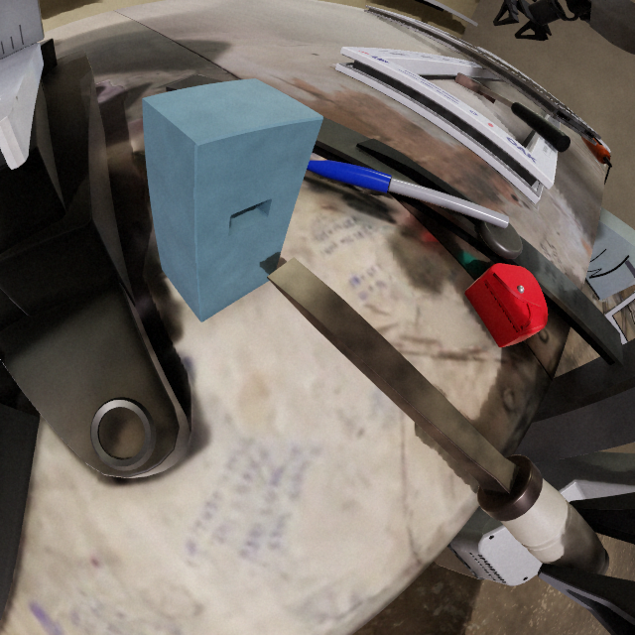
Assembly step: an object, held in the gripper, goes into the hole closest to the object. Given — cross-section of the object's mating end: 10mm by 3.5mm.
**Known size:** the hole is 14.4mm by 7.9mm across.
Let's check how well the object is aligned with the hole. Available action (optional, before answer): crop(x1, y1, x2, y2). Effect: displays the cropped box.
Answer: crop(200, 140, 420, 360)
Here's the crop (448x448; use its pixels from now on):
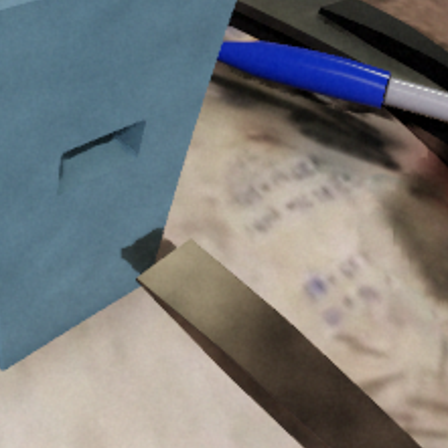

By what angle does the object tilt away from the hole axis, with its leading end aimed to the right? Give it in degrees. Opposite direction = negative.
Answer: -2

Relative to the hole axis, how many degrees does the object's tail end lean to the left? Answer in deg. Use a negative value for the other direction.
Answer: -2

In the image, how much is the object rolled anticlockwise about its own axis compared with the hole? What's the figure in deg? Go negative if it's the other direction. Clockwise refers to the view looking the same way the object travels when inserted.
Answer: 1

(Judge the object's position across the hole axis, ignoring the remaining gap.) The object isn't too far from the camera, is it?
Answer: No, it isn't.

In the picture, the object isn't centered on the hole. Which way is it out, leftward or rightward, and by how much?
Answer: Leftward, 3.8 mm

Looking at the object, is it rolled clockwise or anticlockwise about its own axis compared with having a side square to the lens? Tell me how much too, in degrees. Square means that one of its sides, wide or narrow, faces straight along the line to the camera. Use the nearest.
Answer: clockwise, 34°

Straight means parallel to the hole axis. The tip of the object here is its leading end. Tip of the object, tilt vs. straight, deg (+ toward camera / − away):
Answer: 6°

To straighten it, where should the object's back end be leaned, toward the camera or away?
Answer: It should be leaned toward the camera.
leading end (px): [163, 258]
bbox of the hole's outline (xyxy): [56, 118, 146, 196]
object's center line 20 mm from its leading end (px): [280, 368]
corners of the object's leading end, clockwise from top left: [136, 277], [190, 237], [189, 241], [135, 281]
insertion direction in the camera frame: [-0.68, -0.71, 0.19]
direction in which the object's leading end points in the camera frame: [-0.72, -0.69, 0.08]
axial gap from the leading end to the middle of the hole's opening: 18.0 mm
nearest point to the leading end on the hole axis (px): [187, 239]
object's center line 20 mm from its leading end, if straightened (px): [274, 372]
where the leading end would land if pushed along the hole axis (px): [79, 173]
